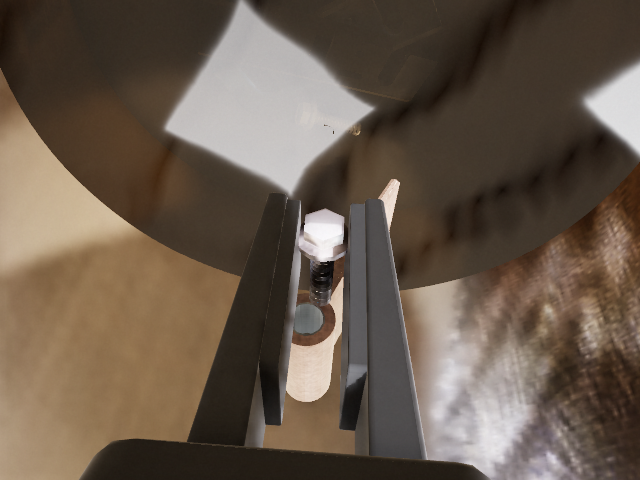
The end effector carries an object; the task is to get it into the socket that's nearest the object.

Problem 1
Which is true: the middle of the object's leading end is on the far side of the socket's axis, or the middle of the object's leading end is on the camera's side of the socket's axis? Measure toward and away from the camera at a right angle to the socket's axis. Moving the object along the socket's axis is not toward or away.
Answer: Far side

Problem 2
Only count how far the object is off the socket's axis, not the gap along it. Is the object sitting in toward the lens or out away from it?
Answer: out

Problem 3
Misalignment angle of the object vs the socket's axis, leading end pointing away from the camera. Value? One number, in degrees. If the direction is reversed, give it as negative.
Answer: -5

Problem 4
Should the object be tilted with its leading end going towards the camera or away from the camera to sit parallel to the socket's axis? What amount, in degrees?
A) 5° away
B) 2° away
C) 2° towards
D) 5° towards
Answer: A

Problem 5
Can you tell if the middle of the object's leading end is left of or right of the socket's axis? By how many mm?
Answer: 4 mm right
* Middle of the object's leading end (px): (320, 299)
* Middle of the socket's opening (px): (306, 318)
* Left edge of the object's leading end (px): (309, 298)
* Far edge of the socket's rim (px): (306, 303)
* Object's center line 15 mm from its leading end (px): (322, 261)
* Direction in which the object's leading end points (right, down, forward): [-0.03, 0.68, 0.73]
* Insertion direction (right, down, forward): [-0.02, 0.61, 0.79]
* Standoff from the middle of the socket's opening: 2 mm
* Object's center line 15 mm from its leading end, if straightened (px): (321, 266)
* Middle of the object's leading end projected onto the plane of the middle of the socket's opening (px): (320, 303)
